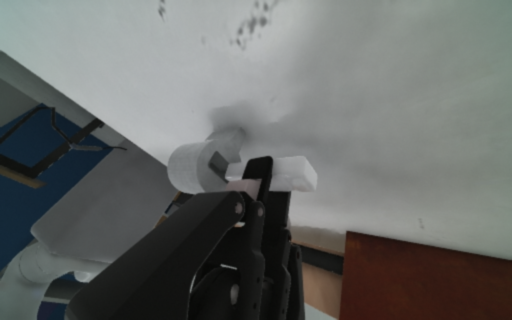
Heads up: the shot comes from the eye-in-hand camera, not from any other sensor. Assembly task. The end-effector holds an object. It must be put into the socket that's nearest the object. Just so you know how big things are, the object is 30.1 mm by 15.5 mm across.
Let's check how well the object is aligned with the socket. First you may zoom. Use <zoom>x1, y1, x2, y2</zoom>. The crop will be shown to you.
<zoom>160, 90, 320, 250</zoom>
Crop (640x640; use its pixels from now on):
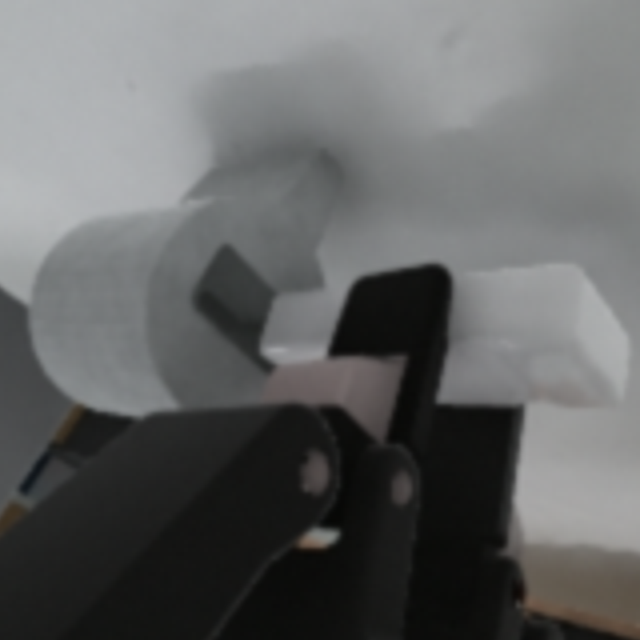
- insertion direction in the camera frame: [-0.80, 0.02, 0.60]
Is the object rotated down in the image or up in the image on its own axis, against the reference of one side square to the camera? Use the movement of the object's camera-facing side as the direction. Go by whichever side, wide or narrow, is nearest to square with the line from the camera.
up
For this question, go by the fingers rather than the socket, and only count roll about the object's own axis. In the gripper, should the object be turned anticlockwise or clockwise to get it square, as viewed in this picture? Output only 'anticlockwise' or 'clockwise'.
clockwise
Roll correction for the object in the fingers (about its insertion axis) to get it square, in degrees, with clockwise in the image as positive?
9°
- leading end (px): (303, 349)
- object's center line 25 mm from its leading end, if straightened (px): (389, 354)
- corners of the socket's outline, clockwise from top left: (224, 239), (305, 323), (275, 382), (185, 300)
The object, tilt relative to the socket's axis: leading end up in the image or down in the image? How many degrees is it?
4° down
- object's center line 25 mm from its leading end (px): (390, 346)
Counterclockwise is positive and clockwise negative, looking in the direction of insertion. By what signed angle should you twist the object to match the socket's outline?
-9°
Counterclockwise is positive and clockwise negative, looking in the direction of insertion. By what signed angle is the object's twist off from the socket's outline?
+9°
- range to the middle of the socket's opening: 15.0 cm
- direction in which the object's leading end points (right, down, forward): [-0.81, 0.09, 0.59]
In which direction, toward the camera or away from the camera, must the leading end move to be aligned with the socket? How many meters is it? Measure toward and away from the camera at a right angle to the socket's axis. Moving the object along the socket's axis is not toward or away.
0.0139 m toward
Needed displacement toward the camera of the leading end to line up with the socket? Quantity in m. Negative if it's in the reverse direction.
0.0139
